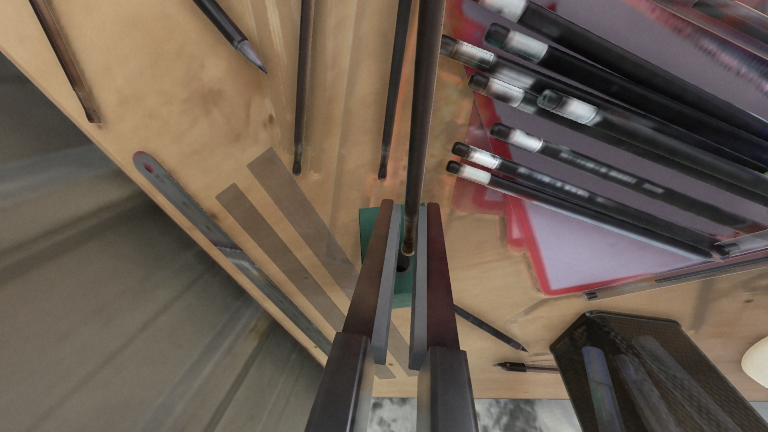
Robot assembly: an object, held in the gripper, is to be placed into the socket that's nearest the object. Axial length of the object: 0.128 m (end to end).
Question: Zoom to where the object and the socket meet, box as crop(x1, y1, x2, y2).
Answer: crop(350, 200, 450, 300)
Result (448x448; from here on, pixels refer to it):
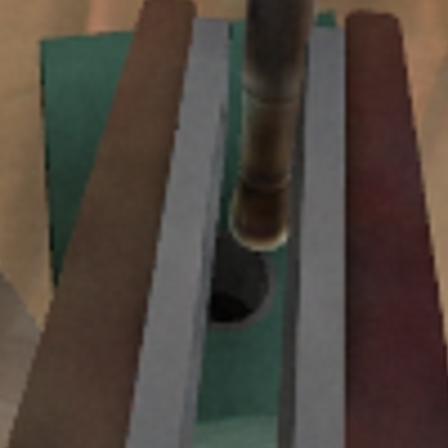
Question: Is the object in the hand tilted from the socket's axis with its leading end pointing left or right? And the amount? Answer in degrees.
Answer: right, 3°
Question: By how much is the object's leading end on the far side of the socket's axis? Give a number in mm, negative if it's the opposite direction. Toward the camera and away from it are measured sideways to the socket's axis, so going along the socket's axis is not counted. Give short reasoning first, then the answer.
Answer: Leading end at [260, 227], socket at [224, 279]
Gap along the axis ≈ 9.7 mm
Pushed straight in, it lands at [253, 263]
Its miss has a component of 21.0 px away from the camera
Scale that way ≈ 8.95 px/mm
Offset = 21.0 / 8.95 = 2.3 mm
=> 2.3
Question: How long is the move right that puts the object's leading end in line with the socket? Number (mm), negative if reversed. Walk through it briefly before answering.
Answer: Leading end at [260, 227], socket at [224, 279]
Gap along the axis ≈ 9.7 mm
Pushed straight in, it lands at [253, 263]
Its miss has a component of 25.5 px right
Scale that way ≈ 9.49 px/mm
Offset = 25.5 / 9.49 = 2.7 mm
=> -2.7
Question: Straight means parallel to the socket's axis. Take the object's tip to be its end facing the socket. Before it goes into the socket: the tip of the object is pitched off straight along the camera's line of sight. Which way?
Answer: Toward the lens
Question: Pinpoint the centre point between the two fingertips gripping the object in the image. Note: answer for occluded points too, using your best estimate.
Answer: [264, 90]
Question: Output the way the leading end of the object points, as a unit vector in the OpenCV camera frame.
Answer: [0.01, 0.76, 0.65]
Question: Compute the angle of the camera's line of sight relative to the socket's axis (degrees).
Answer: 20°
